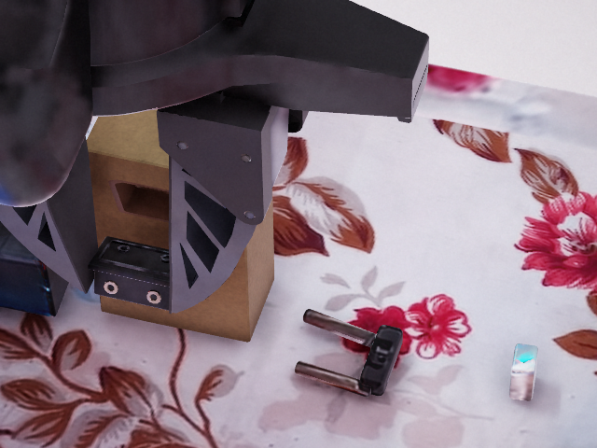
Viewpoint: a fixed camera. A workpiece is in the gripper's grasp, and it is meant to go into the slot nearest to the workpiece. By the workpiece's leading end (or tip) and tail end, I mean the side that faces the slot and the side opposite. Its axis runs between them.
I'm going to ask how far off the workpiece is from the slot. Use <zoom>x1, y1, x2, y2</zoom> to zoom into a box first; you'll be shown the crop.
<zoom>60, 150, 250, 340</zoom>
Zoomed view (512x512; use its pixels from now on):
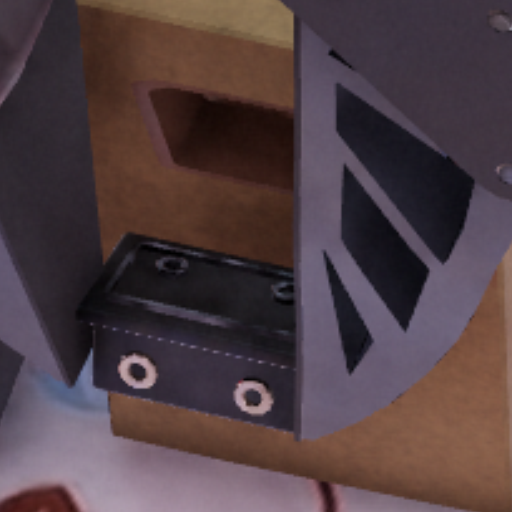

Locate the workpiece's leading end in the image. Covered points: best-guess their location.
(246, 296)

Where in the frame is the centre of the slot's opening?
(278, 149)

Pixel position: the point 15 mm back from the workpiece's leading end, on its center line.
(195, 375)

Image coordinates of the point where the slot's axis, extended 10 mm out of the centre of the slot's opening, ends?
(245, 221)

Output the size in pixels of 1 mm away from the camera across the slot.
6.3

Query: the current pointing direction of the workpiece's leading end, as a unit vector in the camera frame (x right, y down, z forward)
[0.27, -0.50, 0.82]

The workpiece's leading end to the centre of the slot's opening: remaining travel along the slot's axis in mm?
10.1 mm

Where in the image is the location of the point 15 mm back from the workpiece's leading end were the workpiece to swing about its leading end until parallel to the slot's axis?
(196, 407)

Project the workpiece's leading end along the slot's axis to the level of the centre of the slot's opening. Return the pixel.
(278, 224)

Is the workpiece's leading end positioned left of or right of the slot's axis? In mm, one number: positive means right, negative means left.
3.1

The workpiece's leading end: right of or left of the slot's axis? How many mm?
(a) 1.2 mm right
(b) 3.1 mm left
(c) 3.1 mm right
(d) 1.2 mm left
c

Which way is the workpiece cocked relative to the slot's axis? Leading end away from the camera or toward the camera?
Away

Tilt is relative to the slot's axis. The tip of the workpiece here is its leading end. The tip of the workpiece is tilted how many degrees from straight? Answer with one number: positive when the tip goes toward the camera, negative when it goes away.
-15.3°

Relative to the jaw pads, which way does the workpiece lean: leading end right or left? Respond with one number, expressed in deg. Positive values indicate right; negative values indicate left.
-0.1

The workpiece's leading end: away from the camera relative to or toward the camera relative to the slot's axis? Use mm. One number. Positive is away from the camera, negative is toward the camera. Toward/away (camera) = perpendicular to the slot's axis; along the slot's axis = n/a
10.9

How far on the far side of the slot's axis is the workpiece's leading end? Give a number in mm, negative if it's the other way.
10.9

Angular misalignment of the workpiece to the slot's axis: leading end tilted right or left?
Right

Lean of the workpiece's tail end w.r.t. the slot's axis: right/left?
Left
